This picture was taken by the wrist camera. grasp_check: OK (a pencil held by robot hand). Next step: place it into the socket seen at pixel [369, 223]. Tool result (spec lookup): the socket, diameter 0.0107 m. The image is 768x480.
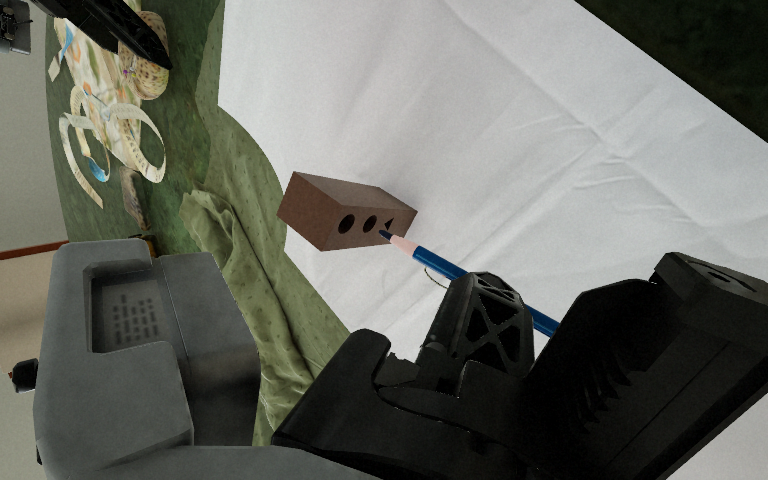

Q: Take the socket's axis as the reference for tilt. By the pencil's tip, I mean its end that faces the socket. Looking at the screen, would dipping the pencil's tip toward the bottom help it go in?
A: No

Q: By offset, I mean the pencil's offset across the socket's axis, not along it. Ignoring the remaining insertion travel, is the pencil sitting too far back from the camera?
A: No.

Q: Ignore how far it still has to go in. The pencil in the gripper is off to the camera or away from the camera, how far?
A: To the camera, 8.1 mm.

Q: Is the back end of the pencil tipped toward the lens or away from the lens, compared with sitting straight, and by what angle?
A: Away from the lens, 2°

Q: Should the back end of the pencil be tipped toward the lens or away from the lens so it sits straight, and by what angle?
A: Toward the lens, 2°

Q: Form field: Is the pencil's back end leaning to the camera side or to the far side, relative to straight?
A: The back end leans 2° to the far side.
